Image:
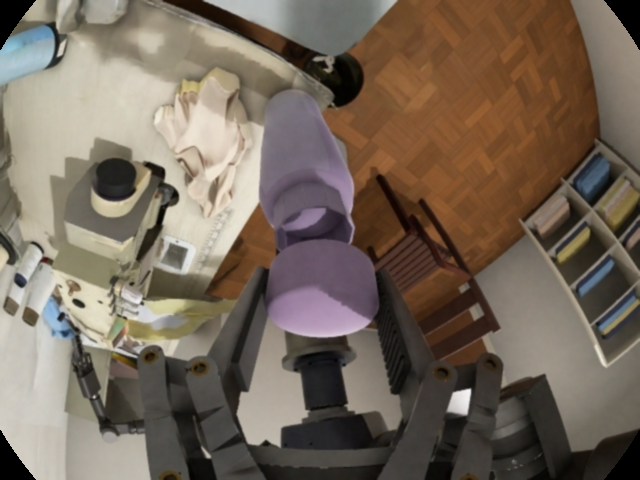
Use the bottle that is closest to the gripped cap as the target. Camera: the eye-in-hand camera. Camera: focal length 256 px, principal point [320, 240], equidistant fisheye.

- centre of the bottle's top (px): [314, 237]
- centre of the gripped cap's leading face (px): [321, 273]
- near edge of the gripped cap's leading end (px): [315, 238]
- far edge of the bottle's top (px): [319, 262]
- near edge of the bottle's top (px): [309, 206]
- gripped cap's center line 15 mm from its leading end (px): [321, 297]
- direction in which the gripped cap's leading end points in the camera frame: [0.01, -0.73, 0.68]
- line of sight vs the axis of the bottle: 46°
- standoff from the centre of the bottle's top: 27.0 mm
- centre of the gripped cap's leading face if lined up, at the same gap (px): [321, 273]
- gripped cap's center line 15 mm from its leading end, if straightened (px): [326, 297]

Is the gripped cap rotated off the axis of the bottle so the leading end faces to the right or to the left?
right

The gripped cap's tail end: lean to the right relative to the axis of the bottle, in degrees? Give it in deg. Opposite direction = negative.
-9

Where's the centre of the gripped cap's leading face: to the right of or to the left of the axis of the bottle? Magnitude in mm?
0.0 mm
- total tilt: 9°
